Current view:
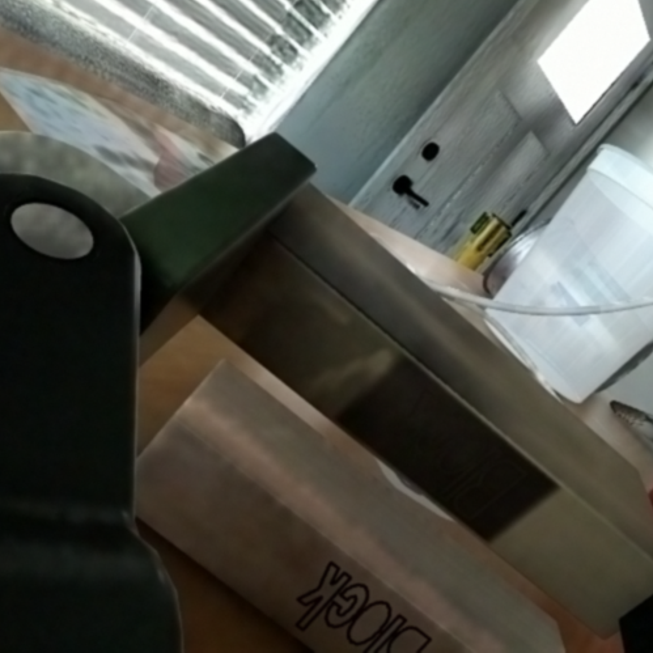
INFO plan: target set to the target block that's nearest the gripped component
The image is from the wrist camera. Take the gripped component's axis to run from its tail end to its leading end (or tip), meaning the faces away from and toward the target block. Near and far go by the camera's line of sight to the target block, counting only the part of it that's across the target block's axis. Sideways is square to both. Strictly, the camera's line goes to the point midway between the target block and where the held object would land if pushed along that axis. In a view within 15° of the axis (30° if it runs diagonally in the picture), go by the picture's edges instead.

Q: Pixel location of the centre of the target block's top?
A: (393, 533)
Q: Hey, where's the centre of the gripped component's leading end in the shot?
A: (414, 431)
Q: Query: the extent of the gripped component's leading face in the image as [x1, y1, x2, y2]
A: [184, 240, 604, 644]
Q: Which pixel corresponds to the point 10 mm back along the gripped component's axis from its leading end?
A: (460, 389)
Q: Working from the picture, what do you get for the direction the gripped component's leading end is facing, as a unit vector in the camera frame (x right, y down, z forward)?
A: [-0.67, 0.69, 0.28]
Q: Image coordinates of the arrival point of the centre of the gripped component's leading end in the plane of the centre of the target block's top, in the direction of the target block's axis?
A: (350, 502)
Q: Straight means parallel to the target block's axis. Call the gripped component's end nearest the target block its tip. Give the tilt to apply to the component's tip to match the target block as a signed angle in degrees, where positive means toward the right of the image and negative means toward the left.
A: +6°
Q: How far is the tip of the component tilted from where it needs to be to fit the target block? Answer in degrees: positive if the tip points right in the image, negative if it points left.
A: -6°
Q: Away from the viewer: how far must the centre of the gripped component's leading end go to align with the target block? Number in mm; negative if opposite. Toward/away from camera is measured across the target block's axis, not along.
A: 3
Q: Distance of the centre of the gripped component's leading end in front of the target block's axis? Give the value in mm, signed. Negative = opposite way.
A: 3
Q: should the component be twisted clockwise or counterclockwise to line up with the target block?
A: clockwise
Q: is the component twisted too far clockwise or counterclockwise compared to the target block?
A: counterclockwise
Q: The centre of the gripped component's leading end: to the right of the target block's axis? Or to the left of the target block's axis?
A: left
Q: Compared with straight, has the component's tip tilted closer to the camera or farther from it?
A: Farther from the camera.
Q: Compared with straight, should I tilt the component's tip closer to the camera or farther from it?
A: Closer to the camera.
